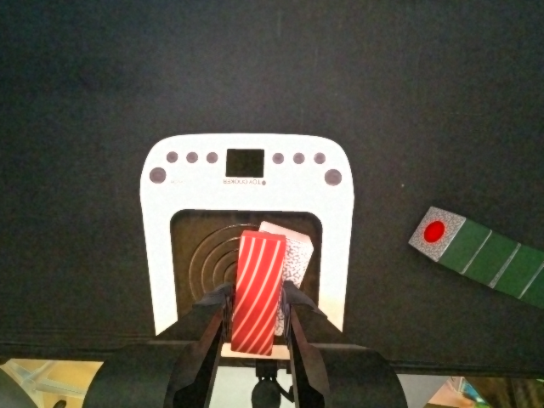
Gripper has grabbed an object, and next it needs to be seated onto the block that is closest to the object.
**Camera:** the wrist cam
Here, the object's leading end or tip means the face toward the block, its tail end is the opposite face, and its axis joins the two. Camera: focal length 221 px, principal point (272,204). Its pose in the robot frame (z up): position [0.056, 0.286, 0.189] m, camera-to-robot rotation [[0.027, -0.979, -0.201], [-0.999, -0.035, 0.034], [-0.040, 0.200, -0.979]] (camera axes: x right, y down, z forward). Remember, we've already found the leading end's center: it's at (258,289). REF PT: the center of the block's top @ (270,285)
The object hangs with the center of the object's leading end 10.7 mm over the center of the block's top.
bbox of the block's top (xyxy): [229, 228, 315, 337]
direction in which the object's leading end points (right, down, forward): [0.04, -0.20, 0.98]

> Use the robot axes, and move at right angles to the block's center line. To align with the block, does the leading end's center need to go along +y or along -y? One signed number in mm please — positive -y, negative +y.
+7.2

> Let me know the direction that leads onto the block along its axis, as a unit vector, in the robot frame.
[0.00, 0.00, -1.00]

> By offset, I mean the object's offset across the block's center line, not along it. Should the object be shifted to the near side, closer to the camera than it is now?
No

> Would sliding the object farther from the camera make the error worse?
No

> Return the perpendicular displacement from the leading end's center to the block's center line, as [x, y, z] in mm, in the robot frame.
[-3.9, -7.2, 0.0]

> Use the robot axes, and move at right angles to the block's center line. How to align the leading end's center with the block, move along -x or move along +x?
-x

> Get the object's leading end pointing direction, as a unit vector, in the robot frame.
[0.00, 0.00, -1.00]

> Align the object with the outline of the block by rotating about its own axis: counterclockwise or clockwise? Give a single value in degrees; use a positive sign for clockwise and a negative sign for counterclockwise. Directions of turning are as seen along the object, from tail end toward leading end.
+11
